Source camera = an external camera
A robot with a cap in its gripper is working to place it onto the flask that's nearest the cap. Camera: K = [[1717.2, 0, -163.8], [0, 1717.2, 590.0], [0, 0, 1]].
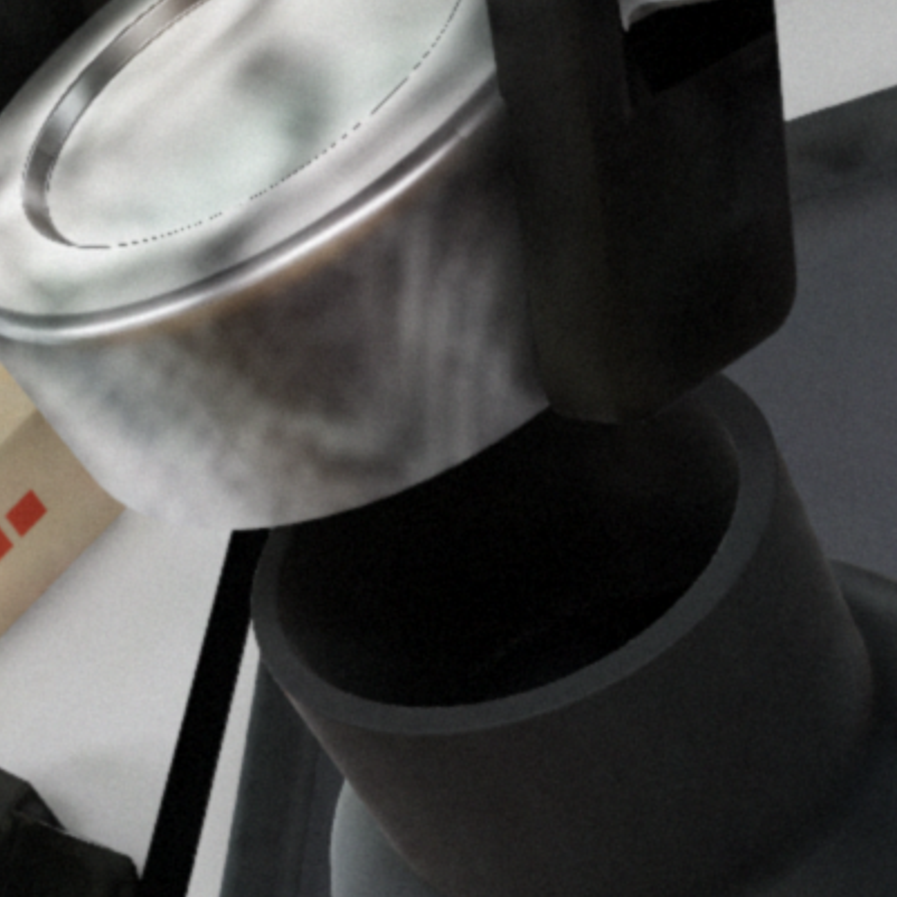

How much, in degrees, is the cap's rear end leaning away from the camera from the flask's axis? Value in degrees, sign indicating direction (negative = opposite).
-2.0

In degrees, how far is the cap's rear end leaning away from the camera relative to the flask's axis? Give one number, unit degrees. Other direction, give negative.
-2.0

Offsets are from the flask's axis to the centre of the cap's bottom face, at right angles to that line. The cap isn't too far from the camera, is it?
Yes, it is.

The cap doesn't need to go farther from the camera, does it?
No, it doesn't.

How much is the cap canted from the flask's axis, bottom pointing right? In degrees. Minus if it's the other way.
1.9

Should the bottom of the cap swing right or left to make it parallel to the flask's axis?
left

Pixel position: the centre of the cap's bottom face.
(360, 280)

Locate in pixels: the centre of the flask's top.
(490, 525)

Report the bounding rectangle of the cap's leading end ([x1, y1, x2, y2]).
[77, 50, 711, 534]

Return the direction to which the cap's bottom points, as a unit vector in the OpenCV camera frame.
[0.60, 0.61, 0.52]

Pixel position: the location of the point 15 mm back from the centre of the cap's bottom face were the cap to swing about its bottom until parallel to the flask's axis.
(283, 143)

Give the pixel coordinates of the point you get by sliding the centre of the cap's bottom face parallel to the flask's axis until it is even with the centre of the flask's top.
(484, 502)
